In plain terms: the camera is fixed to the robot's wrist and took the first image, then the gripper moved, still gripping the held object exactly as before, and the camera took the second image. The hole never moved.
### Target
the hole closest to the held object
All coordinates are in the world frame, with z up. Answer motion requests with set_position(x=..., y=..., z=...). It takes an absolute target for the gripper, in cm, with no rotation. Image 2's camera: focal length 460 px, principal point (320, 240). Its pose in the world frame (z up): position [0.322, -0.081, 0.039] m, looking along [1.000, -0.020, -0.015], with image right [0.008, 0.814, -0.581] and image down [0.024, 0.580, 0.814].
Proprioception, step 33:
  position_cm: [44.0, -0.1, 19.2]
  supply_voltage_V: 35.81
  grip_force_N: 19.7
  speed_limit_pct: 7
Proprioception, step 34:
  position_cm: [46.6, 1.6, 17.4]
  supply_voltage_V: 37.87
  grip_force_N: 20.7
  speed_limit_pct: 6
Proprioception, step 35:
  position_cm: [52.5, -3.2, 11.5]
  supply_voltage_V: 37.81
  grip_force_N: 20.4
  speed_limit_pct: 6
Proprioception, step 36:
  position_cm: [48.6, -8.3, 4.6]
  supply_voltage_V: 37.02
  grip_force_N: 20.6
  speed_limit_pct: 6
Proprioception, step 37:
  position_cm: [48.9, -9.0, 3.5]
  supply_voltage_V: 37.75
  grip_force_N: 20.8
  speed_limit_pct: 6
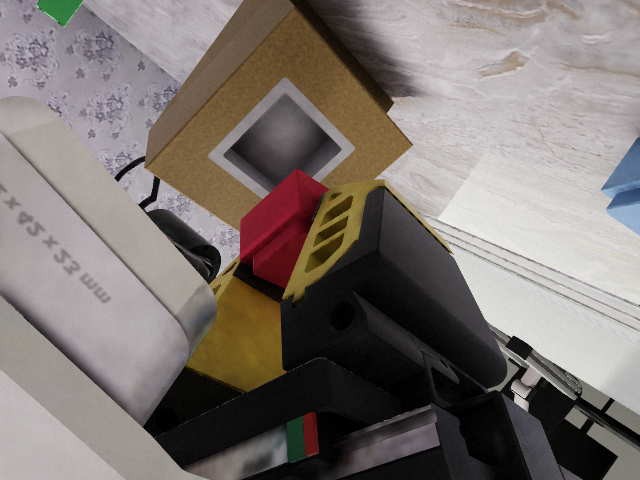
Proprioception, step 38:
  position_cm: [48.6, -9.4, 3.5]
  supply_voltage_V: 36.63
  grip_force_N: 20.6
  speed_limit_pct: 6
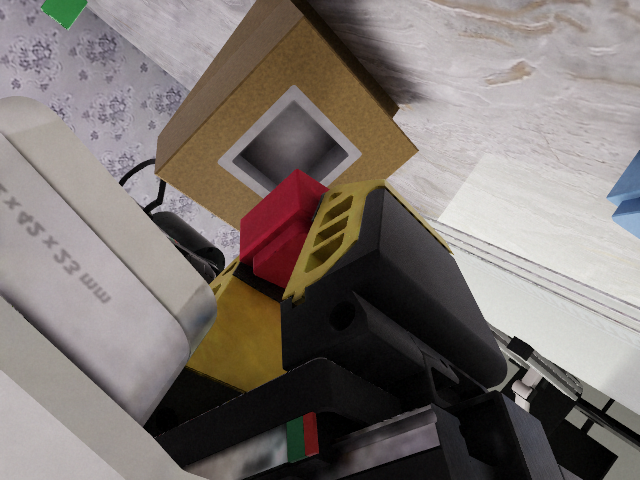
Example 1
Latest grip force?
20.6 N
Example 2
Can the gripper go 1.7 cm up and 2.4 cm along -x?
set_position(x=46.2, y=-9.4, z=5.2)
